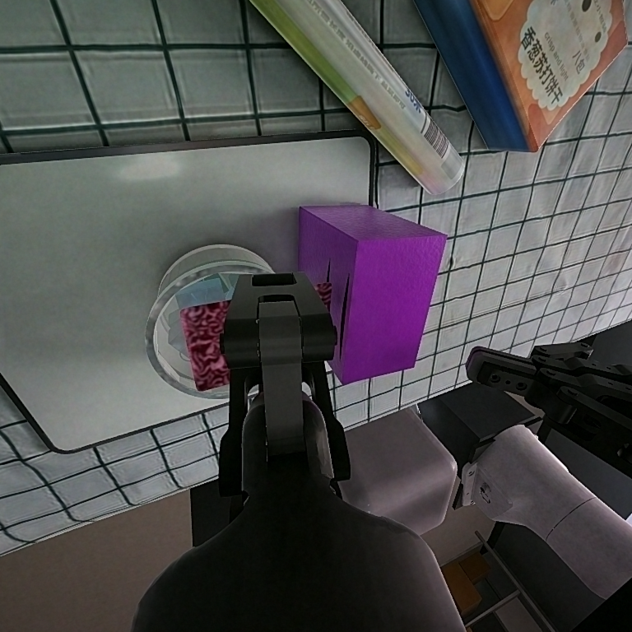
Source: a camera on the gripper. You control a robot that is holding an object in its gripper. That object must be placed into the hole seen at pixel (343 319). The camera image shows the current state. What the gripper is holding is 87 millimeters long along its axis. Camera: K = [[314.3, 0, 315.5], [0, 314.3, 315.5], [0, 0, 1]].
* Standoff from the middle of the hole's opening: 5.0 mm

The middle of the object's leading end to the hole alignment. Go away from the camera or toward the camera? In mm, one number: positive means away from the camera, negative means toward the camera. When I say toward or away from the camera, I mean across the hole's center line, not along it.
-9.9

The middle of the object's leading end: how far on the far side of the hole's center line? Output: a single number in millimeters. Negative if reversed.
9.9
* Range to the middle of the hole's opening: 19.7 cm

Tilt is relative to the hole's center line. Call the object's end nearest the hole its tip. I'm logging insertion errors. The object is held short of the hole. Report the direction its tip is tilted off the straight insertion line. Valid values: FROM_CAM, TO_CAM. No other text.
FROM_CAM

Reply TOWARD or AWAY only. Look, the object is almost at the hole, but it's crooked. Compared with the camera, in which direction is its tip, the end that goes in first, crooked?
AWAY

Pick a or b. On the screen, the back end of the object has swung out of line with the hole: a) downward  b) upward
a

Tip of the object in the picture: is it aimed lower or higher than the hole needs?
higher
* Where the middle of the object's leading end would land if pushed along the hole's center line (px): (336, 319)
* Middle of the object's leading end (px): (329, 320)
